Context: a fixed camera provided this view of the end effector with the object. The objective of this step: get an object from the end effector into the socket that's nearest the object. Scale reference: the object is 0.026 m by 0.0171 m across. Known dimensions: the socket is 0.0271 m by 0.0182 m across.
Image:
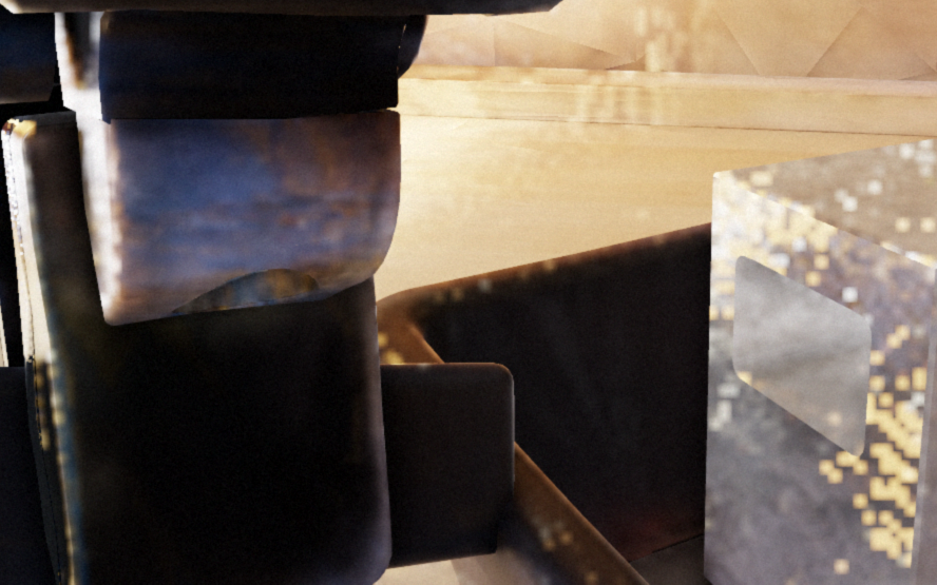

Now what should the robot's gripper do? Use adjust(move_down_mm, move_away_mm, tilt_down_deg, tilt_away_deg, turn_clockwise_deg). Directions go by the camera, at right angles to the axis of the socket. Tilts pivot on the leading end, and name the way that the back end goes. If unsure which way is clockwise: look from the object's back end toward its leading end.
adjust(-1.0, 2.6, 10, 13, 24)
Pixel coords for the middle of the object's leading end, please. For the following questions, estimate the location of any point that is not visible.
(453, 453)
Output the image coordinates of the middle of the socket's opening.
(795, 349)
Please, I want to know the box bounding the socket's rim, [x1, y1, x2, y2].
[732, 250, 872, 462]
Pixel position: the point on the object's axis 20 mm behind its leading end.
(251, 467)
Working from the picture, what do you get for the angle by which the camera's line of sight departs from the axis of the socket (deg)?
55
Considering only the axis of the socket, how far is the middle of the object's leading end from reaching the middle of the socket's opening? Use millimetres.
46 mm
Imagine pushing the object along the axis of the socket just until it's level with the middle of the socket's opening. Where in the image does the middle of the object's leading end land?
(808, 353)
